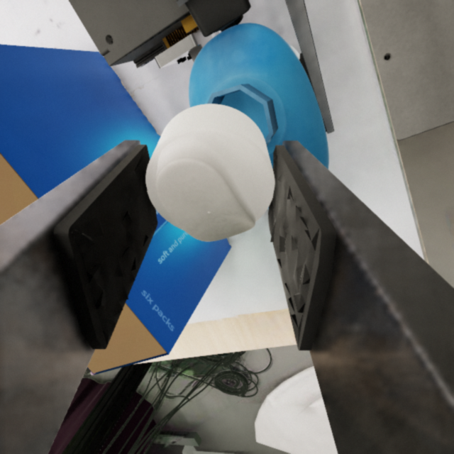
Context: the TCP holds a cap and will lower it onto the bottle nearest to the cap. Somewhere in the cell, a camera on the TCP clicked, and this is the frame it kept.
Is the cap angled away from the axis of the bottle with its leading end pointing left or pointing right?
left
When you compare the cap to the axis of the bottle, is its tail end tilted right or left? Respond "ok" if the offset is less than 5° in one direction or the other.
right
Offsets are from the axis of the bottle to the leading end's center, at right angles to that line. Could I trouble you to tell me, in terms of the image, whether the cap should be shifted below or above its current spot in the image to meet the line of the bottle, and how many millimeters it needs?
Above, 6 mm
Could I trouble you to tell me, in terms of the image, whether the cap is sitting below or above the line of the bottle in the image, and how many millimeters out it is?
Below, 6 mm
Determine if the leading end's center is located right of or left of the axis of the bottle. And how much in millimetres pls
left, 1 mm
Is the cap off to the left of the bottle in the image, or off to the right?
It's off to the left.
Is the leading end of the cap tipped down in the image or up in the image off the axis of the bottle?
up
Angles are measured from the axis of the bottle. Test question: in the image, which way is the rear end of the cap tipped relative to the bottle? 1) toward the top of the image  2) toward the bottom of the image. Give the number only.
2
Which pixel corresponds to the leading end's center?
[213, 159]
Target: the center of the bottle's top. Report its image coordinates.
[235, 127]
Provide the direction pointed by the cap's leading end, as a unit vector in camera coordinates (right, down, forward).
[0.01, -0.67, 0.74]
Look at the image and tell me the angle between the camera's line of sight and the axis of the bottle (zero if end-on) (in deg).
17°
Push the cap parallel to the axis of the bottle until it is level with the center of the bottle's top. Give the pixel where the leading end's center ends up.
[233, 144]
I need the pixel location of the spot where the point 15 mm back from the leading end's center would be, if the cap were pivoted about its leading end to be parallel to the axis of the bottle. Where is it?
[193, 173]
